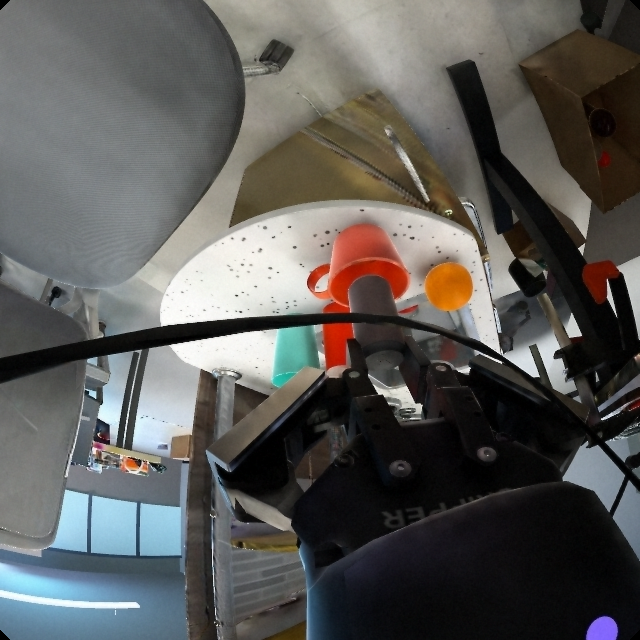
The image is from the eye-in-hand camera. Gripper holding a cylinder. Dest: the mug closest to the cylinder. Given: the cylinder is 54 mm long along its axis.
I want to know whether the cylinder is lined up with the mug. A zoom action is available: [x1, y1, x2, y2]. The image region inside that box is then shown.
[240, 200, 470, 430]
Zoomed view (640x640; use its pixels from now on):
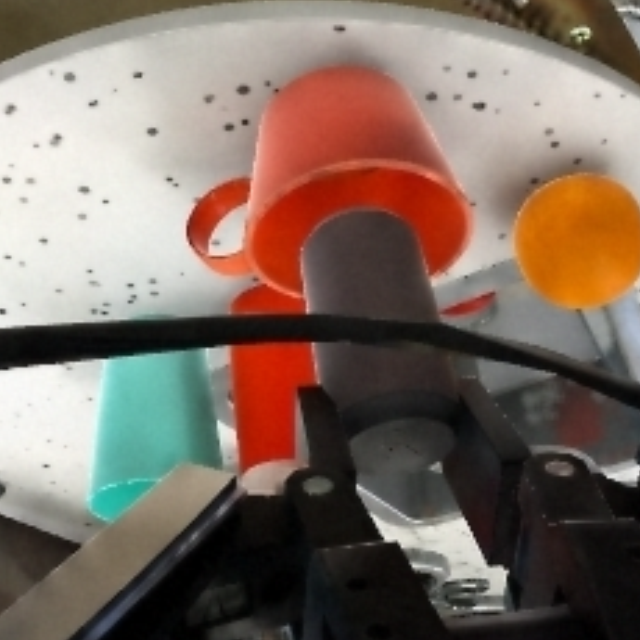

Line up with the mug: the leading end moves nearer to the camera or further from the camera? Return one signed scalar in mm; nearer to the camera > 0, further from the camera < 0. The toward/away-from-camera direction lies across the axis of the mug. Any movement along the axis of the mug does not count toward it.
-14.1

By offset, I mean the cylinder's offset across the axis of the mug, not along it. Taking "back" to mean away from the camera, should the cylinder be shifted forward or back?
back

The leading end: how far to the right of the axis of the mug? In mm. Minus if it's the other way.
-0.6

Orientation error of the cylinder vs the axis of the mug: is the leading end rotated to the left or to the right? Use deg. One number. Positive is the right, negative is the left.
-2

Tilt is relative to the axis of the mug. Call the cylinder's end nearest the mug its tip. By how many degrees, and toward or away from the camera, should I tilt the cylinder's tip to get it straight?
5 degrees, toward the camera.

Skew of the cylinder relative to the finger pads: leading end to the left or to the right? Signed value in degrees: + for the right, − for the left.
-1
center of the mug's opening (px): (360, 240)
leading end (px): (357, 242)
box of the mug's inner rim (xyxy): [252, 166, 464, 299]
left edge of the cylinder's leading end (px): (304, 252)
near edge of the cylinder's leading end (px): (351, 204)
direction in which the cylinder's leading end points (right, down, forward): [-0.05, -0.79, 0.61]
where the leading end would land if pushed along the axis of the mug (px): (351, 205)
